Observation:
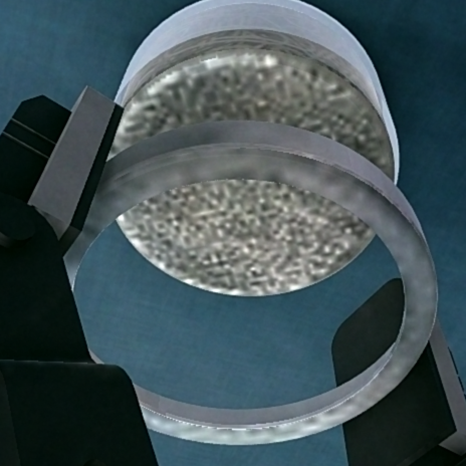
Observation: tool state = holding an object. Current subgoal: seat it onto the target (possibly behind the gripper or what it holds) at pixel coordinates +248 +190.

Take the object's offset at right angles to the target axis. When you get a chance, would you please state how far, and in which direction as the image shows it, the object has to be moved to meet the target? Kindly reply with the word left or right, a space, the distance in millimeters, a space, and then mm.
right 1 mm
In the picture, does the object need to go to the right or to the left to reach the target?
It needs to go to the right.
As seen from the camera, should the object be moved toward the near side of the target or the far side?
near
